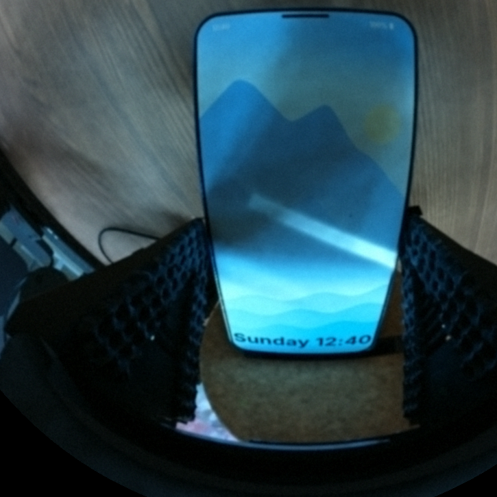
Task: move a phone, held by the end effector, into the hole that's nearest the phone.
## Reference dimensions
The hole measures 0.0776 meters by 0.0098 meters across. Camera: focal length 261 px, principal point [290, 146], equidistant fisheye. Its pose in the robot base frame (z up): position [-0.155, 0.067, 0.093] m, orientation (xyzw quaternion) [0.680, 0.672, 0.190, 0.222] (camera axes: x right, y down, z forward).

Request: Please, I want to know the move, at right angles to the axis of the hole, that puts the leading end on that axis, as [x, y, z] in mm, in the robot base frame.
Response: [0.0, 14.5, 0.6]
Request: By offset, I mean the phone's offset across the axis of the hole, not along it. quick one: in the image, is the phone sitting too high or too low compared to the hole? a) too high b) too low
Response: a
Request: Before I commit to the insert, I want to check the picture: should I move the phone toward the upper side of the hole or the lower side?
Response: Move it toward the lower side in the picture.
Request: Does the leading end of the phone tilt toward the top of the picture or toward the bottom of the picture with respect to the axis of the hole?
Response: down
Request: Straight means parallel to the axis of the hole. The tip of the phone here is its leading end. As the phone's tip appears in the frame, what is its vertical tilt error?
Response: Tip tilted down
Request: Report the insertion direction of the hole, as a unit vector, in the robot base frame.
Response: [1.00, 0.00, 0.00]
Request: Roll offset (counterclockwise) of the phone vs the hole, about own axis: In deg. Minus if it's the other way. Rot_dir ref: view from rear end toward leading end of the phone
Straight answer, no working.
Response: -1
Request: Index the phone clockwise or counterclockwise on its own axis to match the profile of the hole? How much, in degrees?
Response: 1 degree counterclockwise
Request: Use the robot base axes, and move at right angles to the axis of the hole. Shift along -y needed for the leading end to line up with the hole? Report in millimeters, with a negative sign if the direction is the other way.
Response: -14.5
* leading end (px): [302, 349]
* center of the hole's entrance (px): [328, 351]
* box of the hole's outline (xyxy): [257, 337, 395, 357]
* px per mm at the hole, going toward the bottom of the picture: 1.6
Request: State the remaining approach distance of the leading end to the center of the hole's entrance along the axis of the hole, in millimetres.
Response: Can't tell exactly when looking along the axis: probably 0 to 8 mm. A look from the side would help.
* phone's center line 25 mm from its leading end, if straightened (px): [302, 339]
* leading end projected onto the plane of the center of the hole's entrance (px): [302, 350]
